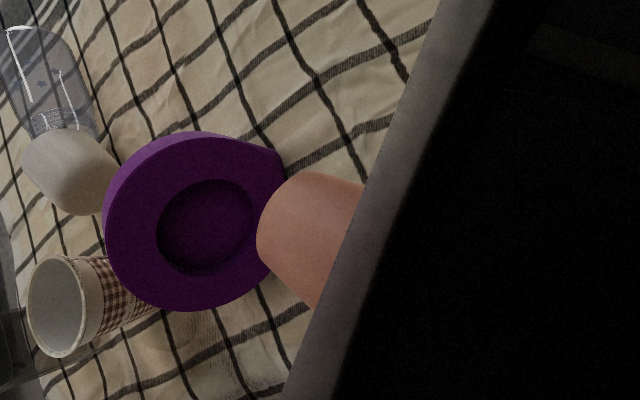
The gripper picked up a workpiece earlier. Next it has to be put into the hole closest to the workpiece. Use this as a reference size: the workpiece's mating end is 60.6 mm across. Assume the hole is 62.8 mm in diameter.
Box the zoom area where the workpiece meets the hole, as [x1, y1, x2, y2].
[100, 70, 400, 370]
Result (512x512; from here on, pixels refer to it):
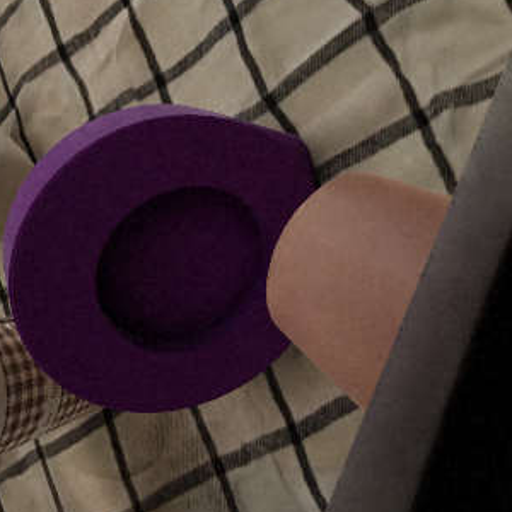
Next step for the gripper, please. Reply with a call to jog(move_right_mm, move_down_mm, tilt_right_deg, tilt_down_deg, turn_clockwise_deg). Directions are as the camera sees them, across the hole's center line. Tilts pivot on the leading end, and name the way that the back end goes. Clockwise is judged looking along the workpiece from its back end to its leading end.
jog(-35.1, 12.9, -14, -9, 0)
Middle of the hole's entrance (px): (191, 272)
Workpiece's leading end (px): (335, 254)
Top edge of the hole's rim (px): (182, 186)
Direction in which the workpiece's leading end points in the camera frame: [-0.73, -0.37, 0.57]
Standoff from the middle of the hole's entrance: 41 mm
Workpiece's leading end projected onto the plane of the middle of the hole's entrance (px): (280, 219)
